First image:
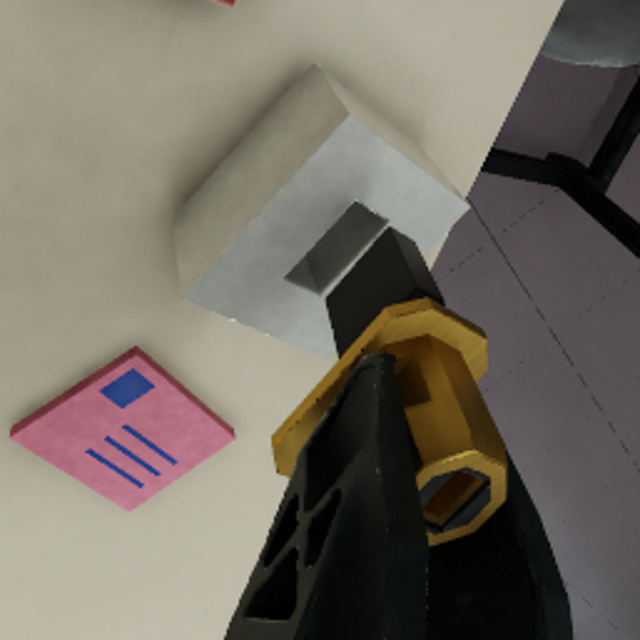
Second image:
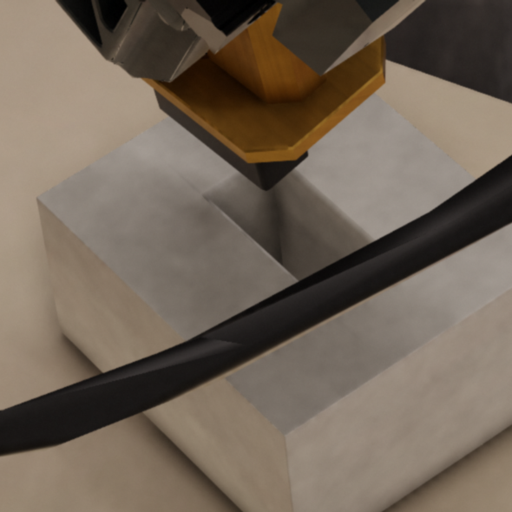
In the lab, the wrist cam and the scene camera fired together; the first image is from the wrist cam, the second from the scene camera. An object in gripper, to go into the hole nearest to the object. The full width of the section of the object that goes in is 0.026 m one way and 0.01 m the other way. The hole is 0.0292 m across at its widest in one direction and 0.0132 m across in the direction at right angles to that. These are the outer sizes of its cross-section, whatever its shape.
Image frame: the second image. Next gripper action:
Swing the object's tail end 6 degrees right and 7 degrees away from the camera, pivoting on its leading end. Turn it 4 degrees clockwise, as seen from its tail end. Move the object 8.0 mm right and 3.9 mm toward the camera. Then slide it straight in.

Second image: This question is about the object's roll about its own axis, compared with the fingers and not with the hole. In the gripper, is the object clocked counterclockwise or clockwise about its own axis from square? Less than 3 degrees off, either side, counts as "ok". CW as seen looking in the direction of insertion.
ok
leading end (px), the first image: (369, 269)
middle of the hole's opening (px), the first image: (337, 249)
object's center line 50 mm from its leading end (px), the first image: (436, 459)
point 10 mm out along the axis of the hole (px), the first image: (349, 273)
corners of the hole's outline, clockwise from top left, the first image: (356, 200), (388, 220), (319, 295), (284, 278)
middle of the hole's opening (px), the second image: (294, 224)
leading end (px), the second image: (234, 132)
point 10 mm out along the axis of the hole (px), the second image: (290, 182)
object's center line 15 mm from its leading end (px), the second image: (217, 75)
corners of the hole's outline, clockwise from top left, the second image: (203, 194), (271, 151), (388, 254), (319, 299)
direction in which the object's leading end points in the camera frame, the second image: [0.21, 0.54, 0.82]
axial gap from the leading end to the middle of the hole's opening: 18.7 mm
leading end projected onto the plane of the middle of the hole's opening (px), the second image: (243, 211)
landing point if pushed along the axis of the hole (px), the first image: (345, 223)
